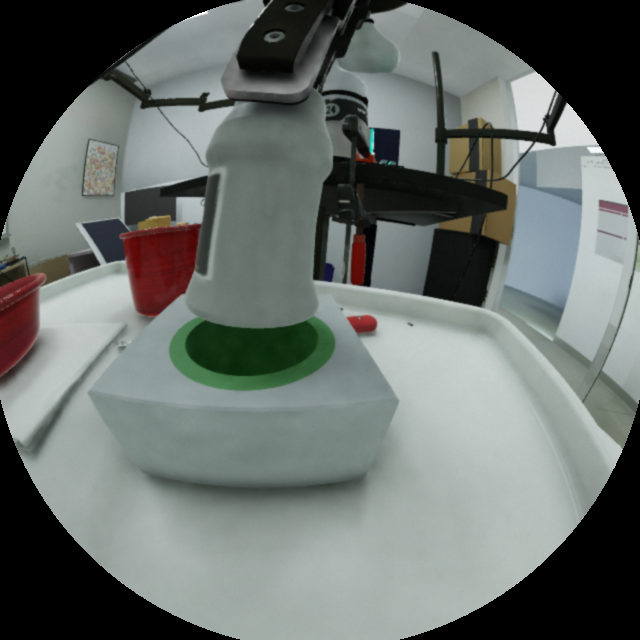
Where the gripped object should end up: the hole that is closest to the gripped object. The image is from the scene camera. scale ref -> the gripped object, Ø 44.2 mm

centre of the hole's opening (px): (251, 334)
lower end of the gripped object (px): (251, 300)
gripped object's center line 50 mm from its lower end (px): (271, 148)
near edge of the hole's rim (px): (254, 375)

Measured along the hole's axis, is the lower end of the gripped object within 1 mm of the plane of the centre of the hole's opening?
no
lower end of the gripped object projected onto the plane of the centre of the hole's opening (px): (253, 333)

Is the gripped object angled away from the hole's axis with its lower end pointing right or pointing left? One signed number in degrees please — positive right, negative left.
-5

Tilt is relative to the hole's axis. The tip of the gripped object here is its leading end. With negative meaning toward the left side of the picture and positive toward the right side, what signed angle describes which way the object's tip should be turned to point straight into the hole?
+5°

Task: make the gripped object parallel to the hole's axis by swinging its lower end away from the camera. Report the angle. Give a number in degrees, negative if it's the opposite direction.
+1

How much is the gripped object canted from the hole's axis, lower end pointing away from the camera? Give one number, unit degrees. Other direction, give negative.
-1
